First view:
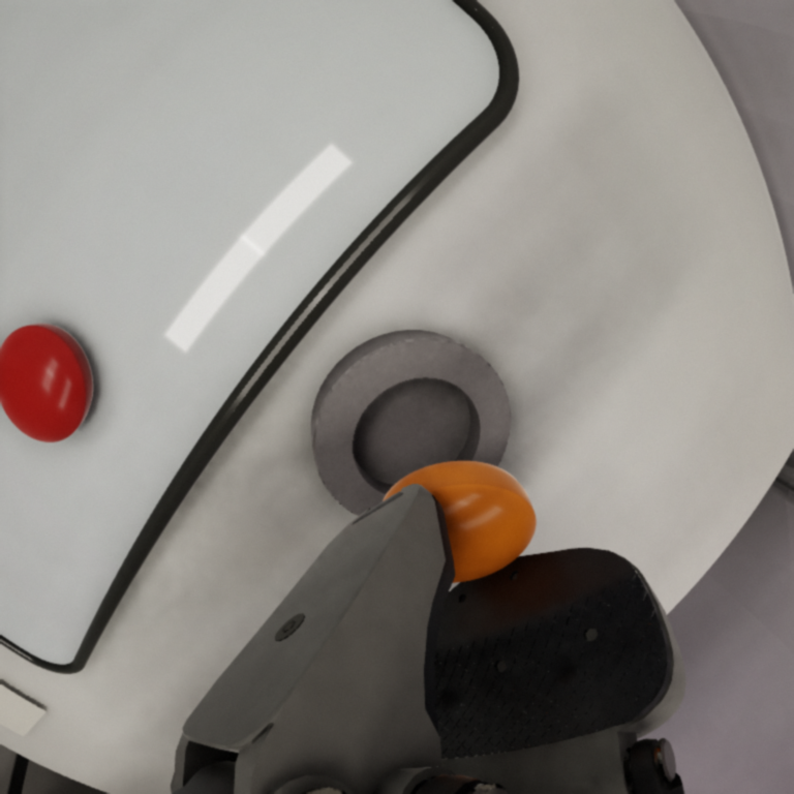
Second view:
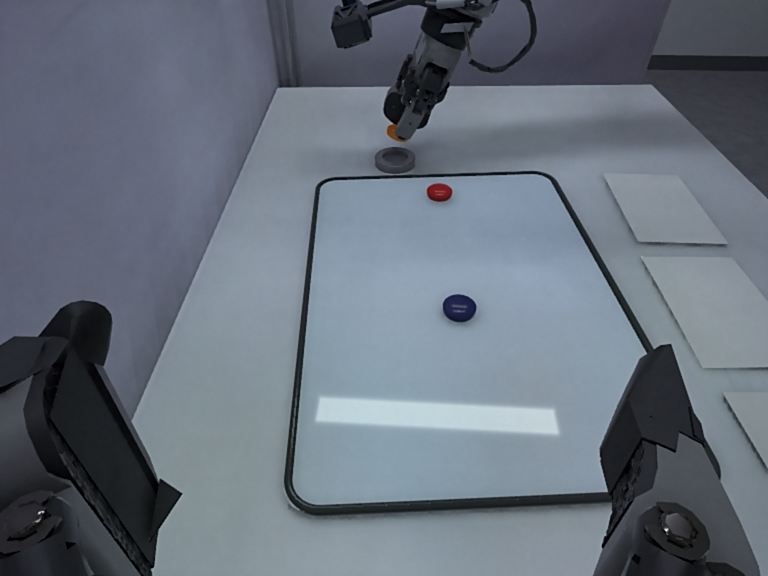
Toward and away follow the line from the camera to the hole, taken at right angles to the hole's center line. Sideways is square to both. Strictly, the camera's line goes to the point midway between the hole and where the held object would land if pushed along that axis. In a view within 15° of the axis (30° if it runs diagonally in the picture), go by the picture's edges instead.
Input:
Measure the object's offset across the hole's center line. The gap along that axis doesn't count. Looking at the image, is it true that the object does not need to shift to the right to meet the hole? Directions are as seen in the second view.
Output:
Yes

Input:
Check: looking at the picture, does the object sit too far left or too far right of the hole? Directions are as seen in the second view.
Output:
Too far right

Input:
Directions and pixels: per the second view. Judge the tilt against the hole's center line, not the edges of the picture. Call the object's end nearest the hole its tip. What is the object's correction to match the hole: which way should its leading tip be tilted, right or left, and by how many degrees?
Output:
Right, 19.8 degrees
